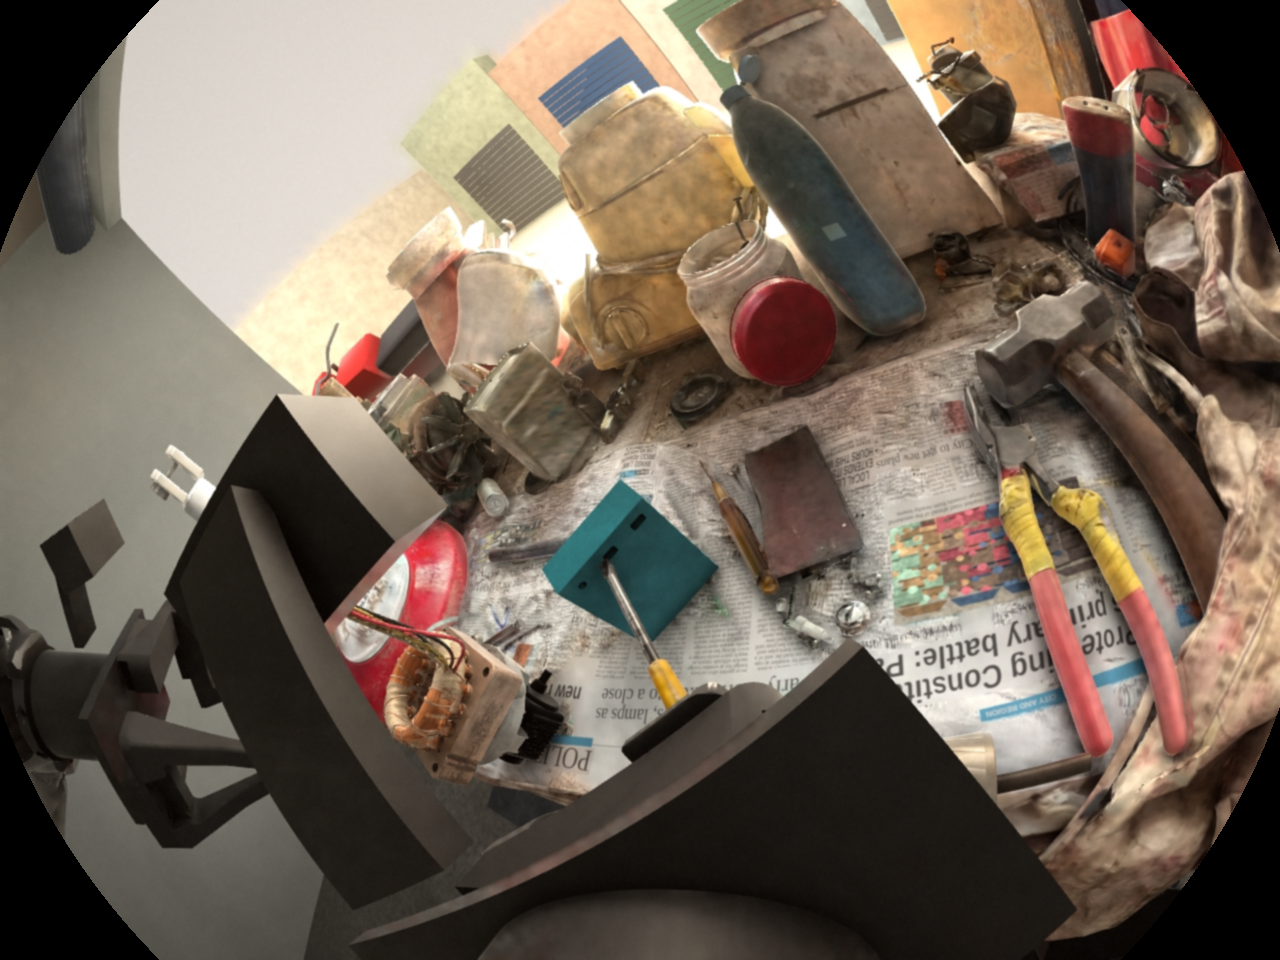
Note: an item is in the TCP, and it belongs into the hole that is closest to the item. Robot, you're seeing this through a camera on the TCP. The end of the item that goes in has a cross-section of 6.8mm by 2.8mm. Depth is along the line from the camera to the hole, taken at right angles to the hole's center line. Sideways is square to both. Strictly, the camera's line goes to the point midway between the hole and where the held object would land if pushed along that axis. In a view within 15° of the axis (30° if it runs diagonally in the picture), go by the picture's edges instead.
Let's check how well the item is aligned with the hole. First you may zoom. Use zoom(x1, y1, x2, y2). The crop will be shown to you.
zoom(560, 500, 660, 600)
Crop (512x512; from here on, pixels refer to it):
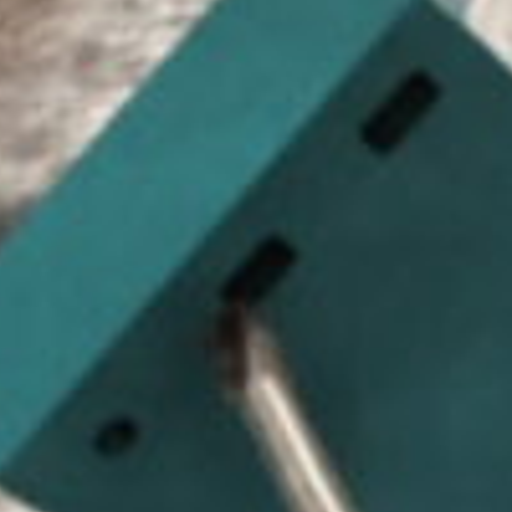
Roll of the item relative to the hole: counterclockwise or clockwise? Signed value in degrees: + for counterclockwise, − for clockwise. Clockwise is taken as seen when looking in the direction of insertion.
-7
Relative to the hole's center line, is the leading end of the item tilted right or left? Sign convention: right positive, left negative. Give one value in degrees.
7
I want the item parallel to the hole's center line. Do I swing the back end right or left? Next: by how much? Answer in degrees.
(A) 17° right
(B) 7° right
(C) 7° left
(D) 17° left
B
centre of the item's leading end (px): x=222, y=313
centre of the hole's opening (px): x=256, y=277
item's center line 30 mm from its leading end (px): x=329, y=503
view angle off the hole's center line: 40°
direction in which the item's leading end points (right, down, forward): [-0.37, -0.43, 0.82]
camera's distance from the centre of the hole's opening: 23.8 cm
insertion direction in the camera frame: [-0.48, -0.36, 0.80]
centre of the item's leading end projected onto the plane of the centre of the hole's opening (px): x=214, y=304
